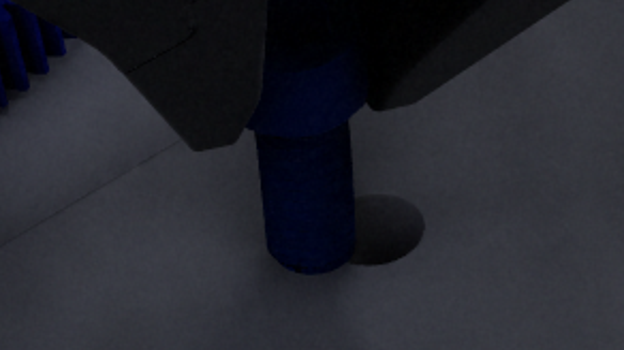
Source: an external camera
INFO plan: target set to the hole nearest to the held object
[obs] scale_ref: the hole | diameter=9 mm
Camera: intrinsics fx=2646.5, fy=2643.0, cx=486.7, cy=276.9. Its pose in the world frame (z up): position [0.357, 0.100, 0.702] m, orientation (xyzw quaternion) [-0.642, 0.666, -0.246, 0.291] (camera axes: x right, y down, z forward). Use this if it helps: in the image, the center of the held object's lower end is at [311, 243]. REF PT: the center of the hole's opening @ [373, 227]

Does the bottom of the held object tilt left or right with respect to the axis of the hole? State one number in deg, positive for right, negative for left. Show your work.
Bottom at [311, 243]
20 mm back along its center line: [297, 88]
If it were straight, that would be at [284, 78]
The difference has a component of 11.3 px right
At about 11.65 px/mm, that's 11.3 / 11.65 = 1.0 mm
Its top leans asin(1.0 / 20) = 3° that way, so its bottom points left
Answer: -3

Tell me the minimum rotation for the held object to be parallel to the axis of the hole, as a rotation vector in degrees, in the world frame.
[-3, 4, 0]

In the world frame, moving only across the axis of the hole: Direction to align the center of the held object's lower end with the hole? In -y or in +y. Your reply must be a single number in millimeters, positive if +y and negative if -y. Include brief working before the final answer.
Move right ≈ 5.8 mm, along [0.14, -0.99, 0.00]
Move away from the camera ≈ 2.2 mm, along [0.99, 0.14, 0.00]
y: 5.8 × -0.99 + 2.2 × 0.14 = -5.4 mm
Answer: -5.4

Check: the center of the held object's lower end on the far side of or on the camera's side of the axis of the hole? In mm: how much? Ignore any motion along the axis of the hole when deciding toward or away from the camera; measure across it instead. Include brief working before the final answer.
Bottom at [311, 243], hole at [373, 227]
Gap along the axis ≈ 1.4 mm
Pushed straight in, it lands at [313, 253]
Its miss has a component of 16.6 px towards the camera
Scale that way ≈ 7.53 px/mm
Offset = 16.6 / 7.53 = 2.2 mm
Answer: camera's side, 2.2 mm

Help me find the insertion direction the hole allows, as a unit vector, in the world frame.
[0.00, 0.00, -1.00]

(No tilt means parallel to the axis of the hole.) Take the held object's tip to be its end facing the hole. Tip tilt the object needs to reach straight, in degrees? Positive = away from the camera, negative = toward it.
-4°

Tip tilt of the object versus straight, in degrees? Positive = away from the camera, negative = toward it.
+4°

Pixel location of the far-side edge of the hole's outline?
[367, 194]

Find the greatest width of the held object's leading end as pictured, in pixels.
90 px

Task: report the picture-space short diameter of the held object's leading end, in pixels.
66 px

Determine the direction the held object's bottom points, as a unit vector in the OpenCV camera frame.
[0.01, 0.65, 0.76]

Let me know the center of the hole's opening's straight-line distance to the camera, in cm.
24.5 cm
